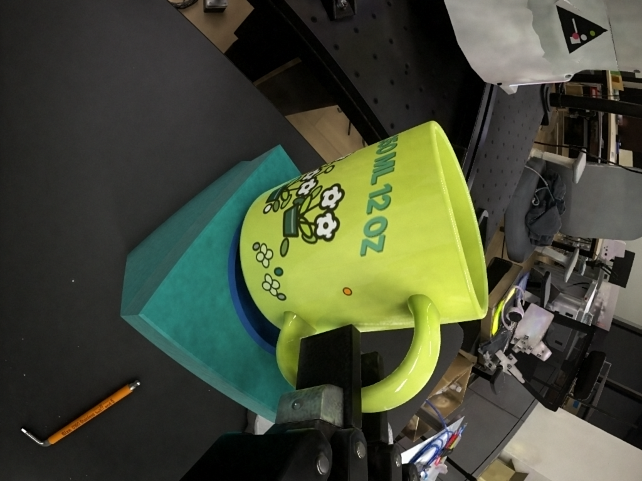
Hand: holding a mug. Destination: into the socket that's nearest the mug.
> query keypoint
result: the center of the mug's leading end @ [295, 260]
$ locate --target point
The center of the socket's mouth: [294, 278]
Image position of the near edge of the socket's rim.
[237, 292]

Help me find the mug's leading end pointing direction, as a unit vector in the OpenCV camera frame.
[-0.80, 0.23, 0.55]

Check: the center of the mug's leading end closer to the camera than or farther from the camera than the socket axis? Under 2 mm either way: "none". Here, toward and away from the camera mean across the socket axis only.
closer

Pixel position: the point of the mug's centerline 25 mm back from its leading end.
[332, 251]

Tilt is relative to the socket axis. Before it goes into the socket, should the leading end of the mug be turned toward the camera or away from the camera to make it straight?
away

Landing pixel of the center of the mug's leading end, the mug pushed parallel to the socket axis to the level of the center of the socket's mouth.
[287, 262]

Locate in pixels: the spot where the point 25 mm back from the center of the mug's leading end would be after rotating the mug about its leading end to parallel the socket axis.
[331, 251]

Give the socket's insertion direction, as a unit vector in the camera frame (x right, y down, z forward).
[-0.78, 0.22, 0.58]

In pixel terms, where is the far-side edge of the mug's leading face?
[334, 253]

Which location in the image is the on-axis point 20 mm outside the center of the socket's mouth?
[321, 273]
